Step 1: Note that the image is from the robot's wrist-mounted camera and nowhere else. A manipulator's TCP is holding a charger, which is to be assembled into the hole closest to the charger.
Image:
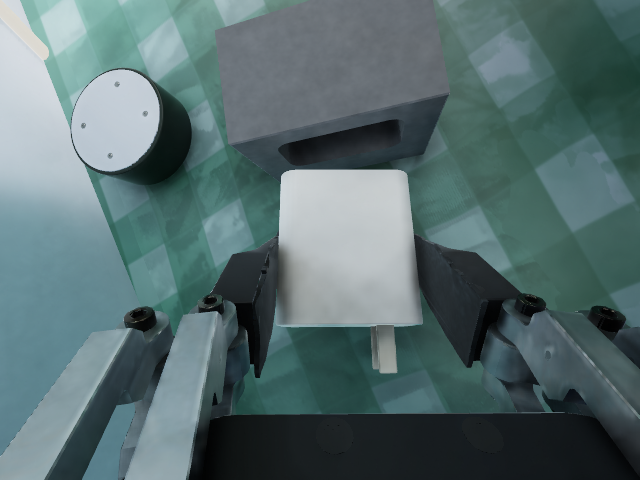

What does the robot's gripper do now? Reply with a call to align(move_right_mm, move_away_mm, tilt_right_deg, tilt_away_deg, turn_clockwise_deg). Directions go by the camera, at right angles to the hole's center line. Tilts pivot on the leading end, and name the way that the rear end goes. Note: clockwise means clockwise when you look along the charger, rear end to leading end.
align(2.3, 0.0, 6, 14, -13)
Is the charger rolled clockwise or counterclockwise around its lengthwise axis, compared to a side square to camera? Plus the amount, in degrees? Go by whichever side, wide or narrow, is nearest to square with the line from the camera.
Clockwise, 5.4°
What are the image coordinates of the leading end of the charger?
(342, 186)
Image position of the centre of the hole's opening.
(341, 145)
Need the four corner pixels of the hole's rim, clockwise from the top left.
(273, 146), (406, 116), (400, 145), (293, 167)
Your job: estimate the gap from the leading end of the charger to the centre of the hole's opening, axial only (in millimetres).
18.1 mm
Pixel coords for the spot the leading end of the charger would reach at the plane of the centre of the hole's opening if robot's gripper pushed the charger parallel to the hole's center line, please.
(336, 146)
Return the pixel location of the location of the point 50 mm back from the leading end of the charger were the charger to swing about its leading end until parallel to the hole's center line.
(359, 300)
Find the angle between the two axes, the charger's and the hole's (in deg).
15.0°
